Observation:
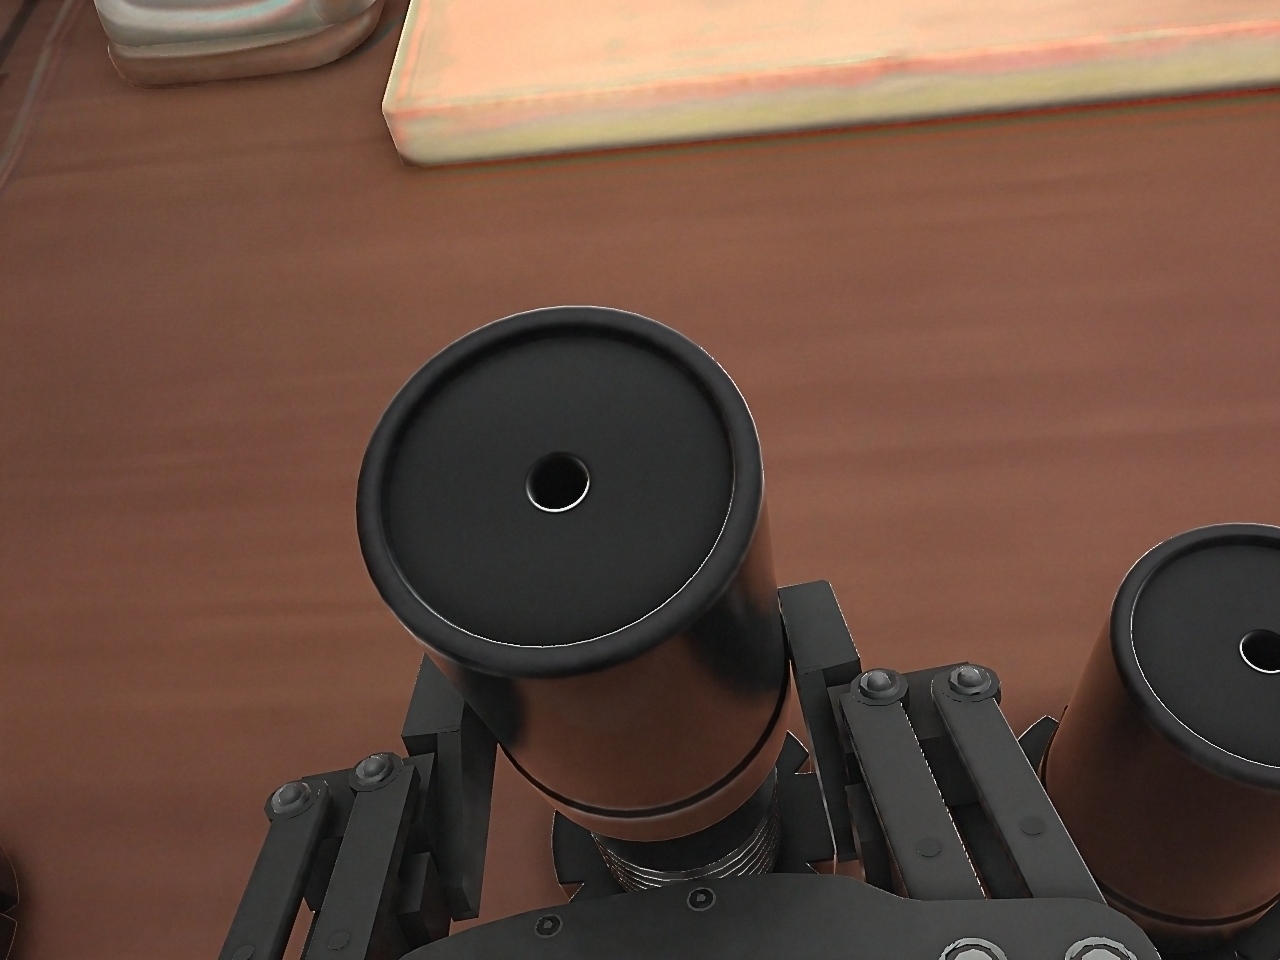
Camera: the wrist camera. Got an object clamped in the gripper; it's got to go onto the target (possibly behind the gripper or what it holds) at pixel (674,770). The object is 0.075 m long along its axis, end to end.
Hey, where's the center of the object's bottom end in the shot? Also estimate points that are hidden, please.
(648, 696)

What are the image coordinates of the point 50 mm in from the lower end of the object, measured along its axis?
(595, 571)

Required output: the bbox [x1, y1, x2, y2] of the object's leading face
[510, 566, 790, 841]

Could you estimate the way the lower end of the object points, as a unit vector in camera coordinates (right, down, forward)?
[0.13, 0.45, 0.88]

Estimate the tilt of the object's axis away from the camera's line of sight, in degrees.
18°

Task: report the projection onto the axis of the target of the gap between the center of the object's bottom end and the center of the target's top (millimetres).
32 mm

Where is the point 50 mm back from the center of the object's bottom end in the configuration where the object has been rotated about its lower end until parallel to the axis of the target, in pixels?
(592, 515)

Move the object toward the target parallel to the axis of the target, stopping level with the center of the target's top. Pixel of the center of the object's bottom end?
(672, 774)

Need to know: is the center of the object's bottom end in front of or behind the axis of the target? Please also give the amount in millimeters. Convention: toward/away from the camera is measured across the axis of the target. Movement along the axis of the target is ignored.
In front, 1 mm

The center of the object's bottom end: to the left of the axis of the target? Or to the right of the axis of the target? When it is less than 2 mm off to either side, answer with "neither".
neither

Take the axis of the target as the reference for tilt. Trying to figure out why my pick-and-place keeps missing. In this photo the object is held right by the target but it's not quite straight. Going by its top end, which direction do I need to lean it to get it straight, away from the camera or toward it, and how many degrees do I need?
Away from the camera, 8°
